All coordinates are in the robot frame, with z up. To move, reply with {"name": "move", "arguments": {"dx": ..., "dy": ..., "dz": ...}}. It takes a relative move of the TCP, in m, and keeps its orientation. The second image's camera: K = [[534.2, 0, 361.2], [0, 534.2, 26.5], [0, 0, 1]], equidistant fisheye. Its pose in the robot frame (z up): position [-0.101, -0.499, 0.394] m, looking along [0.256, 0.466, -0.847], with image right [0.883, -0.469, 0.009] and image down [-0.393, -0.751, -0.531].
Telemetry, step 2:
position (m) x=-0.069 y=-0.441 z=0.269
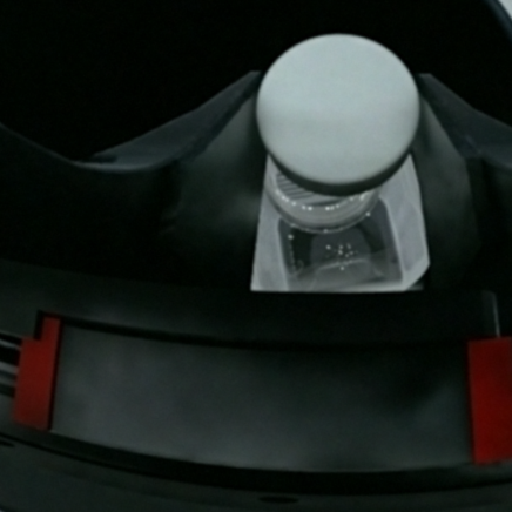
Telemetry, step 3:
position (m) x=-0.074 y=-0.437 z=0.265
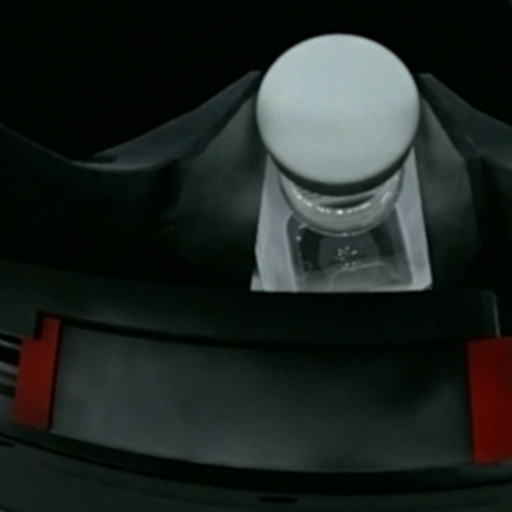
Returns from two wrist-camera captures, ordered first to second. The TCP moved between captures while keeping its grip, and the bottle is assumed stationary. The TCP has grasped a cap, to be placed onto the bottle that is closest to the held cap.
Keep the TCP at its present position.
{"name": "move", "arguments": {"dx": 0.000, "dy": 0.000, "dz": 0.000}}

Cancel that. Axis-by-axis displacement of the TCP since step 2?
x=-0.005 y=0.004 z=-0.004
